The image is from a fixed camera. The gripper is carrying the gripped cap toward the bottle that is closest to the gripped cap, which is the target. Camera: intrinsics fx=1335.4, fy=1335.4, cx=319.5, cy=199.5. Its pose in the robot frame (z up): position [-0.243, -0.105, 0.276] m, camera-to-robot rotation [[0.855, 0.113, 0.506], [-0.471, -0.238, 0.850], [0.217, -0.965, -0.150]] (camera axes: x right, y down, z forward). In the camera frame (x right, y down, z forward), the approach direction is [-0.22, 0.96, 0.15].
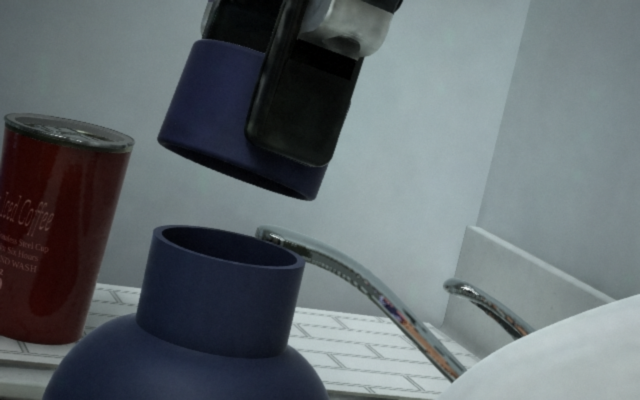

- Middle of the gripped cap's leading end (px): (235, 172)
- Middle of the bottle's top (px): (229, 246)
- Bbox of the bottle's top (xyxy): [153, 225, 305, 269]
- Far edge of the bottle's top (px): (232, 231)
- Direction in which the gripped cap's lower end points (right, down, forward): [-0.35, 0.93, -0.08]
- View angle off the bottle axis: 78.6°
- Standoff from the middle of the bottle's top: 13.9 mm
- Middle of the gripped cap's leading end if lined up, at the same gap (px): (242, 188)
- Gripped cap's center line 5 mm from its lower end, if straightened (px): (239, 153)

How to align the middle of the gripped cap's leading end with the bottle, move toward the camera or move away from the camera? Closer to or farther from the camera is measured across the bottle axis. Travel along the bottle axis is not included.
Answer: Toward

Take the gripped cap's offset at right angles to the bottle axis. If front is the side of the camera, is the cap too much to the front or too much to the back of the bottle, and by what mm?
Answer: Too much to the back, 23.9 mm.

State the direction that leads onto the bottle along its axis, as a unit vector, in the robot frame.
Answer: [0.00, 0.00, -1.00]

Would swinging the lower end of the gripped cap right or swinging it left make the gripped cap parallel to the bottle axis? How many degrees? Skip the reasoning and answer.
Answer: Right, 8.6°

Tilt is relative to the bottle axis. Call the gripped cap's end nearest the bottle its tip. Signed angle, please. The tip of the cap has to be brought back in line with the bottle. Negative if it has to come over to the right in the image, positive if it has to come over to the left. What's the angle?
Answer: -8.6°

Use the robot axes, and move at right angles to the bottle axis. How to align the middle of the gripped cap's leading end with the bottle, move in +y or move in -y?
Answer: -y

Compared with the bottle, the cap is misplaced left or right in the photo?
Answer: Left

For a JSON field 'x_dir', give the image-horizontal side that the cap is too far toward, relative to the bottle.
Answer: left

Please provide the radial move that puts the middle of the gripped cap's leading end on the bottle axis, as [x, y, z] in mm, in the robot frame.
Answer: [-8.7, -22.4, 0.0]

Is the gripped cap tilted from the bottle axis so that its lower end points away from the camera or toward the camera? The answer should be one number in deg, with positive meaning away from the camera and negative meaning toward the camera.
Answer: -12.7

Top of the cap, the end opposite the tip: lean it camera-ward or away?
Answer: Camera-ward

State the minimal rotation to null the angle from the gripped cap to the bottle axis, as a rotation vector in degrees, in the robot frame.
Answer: [7, -13, 0]
